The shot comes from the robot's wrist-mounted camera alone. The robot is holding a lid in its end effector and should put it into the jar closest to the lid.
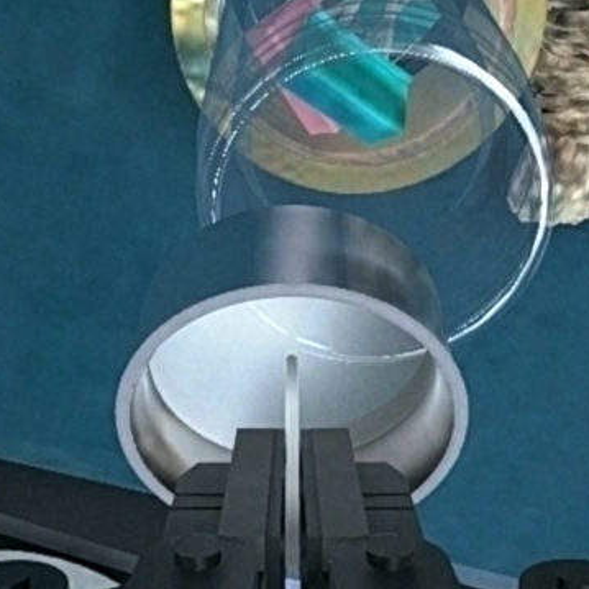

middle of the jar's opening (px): x=377, y=214
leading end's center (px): x=291, y=331
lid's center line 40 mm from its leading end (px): x=292, y=523
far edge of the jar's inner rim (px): x=384, y=352
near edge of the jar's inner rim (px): x=369, y=56
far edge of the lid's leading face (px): x=303, y=437
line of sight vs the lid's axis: 39°
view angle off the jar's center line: 23°
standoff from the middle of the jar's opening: 22.9 mm
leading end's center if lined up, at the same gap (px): x=386, y=273
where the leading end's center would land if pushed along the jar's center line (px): x=292, y=268
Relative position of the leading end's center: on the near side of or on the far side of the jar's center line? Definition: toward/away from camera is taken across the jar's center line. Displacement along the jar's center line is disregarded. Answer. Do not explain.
far side
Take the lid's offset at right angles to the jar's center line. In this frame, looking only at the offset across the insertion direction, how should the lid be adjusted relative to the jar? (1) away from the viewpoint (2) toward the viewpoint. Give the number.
2
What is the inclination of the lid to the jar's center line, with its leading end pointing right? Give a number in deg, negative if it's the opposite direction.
1
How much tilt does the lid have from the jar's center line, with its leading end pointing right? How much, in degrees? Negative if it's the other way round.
1
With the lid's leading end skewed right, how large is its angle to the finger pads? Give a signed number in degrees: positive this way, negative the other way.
0
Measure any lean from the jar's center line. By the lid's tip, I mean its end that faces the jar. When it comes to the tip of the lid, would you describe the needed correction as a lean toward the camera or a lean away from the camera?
Away
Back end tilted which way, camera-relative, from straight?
Away from the camera.
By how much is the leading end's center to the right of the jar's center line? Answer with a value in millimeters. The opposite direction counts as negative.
-15.5
